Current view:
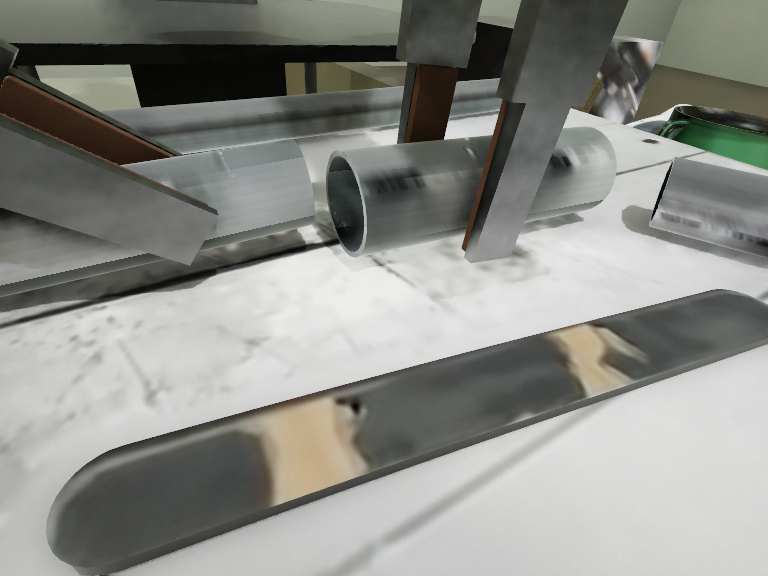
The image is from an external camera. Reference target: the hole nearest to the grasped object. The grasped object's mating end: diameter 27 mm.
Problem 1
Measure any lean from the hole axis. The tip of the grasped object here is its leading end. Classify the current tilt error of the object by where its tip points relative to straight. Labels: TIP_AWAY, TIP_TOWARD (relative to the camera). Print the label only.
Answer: TIP_TOWARD

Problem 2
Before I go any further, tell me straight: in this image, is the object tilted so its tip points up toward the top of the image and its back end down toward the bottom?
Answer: Yes

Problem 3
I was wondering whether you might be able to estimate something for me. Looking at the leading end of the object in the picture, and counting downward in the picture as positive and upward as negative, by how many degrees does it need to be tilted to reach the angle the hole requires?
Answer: +2°

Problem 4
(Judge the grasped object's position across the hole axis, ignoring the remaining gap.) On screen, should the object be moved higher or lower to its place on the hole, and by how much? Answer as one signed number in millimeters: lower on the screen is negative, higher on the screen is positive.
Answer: -8.8 mm

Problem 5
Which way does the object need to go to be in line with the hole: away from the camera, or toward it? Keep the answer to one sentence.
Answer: It needs to go toward the camera.

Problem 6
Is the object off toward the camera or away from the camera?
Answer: away from the camera
